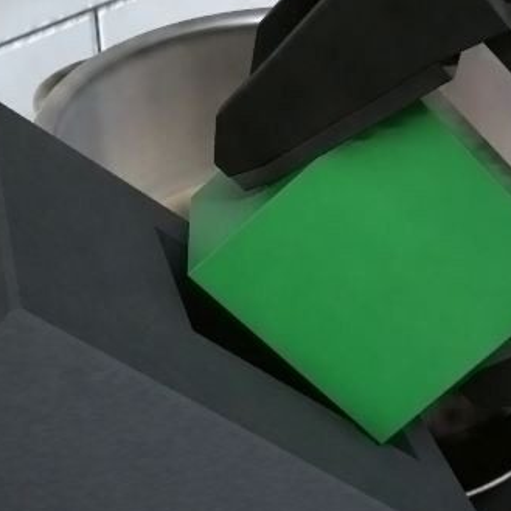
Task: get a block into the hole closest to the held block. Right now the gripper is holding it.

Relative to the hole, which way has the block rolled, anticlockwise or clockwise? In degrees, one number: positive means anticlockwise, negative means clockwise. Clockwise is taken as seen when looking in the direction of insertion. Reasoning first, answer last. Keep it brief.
Across its leading end, its midline runs from x=188, y=233 to x=372, y=397
Matched to the hole, that would run from x=189, y=245 to x=368, y=384
So it's rolled about 10° clockwise
So: -10

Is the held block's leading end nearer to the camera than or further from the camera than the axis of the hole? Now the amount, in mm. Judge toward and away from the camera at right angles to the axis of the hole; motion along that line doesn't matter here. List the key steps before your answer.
Leading end at x=284, y=318, hole at x=286, y=343
Gap along the axis ≈ 3.7 mm
Pushed straight in, it lands at x=267, y=338
Its miss has a component of 8.5 px nearer to the camera
Scale that way ≈ 1.89 px/mm
Offset = 8.5 / 1.89 = 4.5 mm
So: Nearer, 4.5 mm

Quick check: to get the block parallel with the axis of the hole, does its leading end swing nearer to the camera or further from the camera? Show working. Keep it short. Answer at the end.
If it were straight, the block would be seen about 75° from end-on
It's seen about 73° from end-on
Its back end leans 75 - 73 = 2° nearer to the camera, so its leading end points further from the camera
So: Nearer

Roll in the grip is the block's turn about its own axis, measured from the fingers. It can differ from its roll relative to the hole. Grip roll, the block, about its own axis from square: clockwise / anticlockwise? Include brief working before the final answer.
Across its leading end, its midline runs from x=188, y=233 to x=372, y=397
Square in the fingers, that would run from x=188, y=235 to x=371, y=395
So it's rolled about 2° clockwise
So: Clockwise

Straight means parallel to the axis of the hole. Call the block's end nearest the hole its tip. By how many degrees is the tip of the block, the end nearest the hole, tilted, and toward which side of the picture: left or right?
8° to the left

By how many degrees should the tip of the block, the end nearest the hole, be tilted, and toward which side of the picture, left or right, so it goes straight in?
8° to the right

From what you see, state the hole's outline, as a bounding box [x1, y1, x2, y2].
[154, 225, 420, 462]

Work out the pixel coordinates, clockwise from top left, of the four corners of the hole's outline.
x=154, y=225, x=359, y=352, x=420, y=462, x=193, y=330

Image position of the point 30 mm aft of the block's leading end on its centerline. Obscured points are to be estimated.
x=441, y=180

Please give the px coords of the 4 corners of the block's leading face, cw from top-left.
x=189, y=197, x=363, y=354, x=382, y=445, x=186, y=275

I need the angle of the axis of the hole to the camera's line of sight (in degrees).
75°

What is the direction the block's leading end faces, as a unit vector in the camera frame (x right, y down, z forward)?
[-0.75, 0.64, 0.17]

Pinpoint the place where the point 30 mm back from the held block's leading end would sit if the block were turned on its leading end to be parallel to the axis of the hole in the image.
x=420, y=158

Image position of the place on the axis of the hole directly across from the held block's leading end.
x=302, y=324

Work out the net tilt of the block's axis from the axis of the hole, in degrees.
8°
